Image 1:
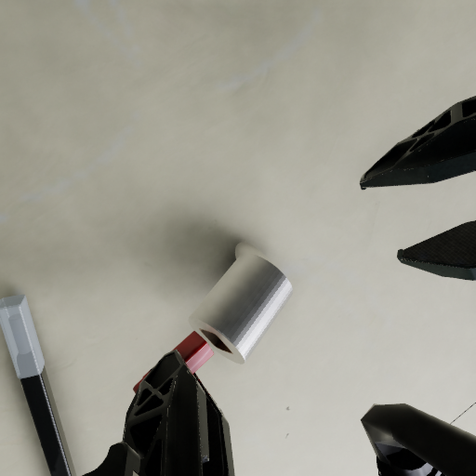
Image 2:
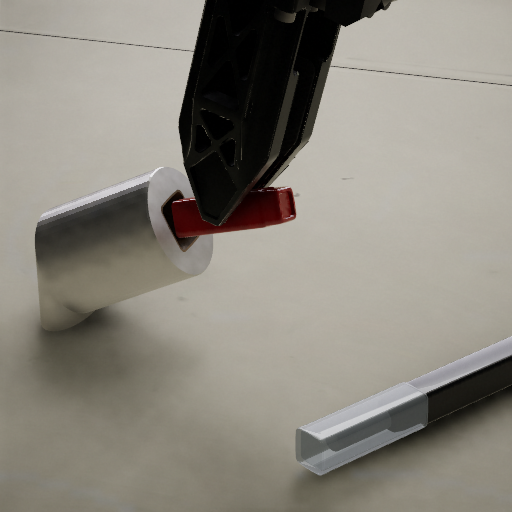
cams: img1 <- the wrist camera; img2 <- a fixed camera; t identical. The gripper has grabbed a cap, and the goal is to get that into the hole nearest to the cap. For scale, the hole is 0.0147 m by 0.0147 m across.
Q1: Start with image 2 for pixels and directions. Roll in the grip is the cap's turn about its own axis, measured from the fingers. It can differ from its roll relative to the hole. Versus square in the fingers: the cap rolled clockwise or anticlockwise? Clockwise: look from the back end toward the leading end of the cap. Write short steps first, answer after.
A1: Across its leading end, its midline runs from (180, 199) to (186, 236)
Square in the fingers, that would run from (178, 199) to (187, 235)
So it's rolled about 9° clockwise
Final answer: Clockwise

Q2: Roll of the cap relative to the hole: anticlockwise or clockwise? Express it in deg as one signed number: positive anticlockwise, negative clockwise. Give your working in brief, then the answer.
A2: Across its leading end, its midline runs from (180, 199) to (186, 236)
Matched to the hole, that would run from (177, 200) to (189, 234)
So it's rolled about 17° clockwise
Final answer: -17

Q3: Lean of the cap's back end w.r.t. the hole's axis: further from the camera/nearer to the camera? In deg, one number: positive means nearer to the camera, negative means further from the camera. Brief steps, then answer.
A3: Leading end at (183, 217)
30 mm back along its center line: (271, 206)
If it were straight, that would be at (269, 187)
The difference has a component of 2.5 px nearer to the camera
At about 1.66 px/mm, that's 2.5 / 1.66 = 1.5 mm
Its back end leans asin(1.5 / 30) = 3° that way, so its leading end points further from the camera
Final answer: 3

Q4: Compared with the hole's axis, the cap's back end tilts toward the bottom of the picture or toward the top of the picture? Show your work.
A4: Leading end at (183, 217)
30 mm back along its center line: (271, 206)
If it were straight, that would be at (269, 187)
The difference has a component of 19.0 px toward the bottom of the picture
At about 3.54 px/mm, that's 19.0 / 3.54 = 5.4 mm
Its back end leans asin(5.4 / 30) = 10° that way, so its leading end points toward the top of the picture
Final answer: Down

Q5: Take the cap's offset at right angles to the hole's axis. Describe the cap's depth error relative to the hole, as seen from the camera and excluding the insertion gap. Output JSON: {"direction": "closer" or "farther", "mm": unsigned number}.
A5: {"direction": "closer", "mm": 6.5}

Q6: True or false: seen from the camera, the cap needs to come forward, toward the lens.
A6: False
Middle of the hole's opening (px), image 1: (215, 341)
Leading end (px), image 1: (204, 342)
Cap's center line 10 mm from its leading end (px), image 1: (187, 357)
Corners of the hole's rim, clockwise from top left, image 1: (198, 328), (215, 333), (233, 354), (215, 347)
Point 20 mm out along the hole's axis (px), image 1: (188, 377)
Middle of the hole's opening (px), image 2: (181, 220)
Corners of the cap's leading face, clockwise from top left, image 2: (169, 201), (189, 196), (196, 233), (176, 239)
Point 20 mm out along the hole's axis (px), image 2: (237, 200)
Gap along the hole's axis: 4.8 mm
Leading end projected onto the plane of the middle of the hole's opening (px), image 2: (169, 222)
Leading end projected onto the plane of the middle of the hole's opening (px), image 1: (210, 333)

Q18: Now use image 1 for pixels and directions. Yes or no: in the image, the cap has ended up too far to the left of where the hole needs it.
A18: Yes

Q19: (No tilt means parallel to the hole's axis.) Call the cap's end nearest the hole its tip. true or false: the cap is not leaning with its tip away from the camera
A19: true

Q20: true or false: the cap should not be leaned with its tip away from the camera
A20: false
